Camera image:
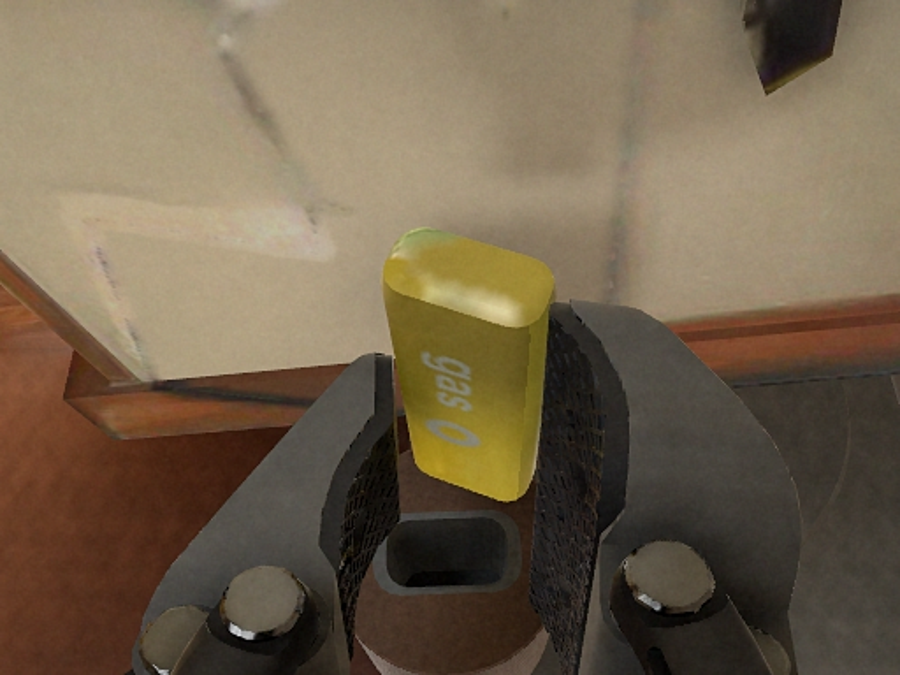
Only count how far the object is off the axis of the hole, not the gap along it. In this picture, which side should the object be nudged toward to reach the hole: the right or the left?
It should be nudged toward the left.

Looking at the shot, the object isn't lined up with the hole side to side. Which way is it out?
Right

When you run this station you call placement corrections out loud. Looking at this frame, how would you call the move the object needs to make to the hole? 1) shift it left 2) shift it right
1

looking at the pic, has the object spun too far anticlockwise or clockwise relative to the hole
clockwise

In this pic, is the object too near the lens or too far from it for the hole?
Too far

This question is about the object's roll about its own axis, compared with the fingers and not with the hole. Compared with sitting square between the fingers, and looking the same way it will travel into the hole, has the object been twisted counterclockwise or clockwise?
clockwise

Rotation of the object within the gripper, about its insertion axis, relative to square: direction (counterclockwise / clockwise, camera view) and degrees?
clockwise, 20°

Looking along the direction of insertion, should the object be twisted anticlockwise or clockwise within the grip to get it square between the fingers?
anticlockwise
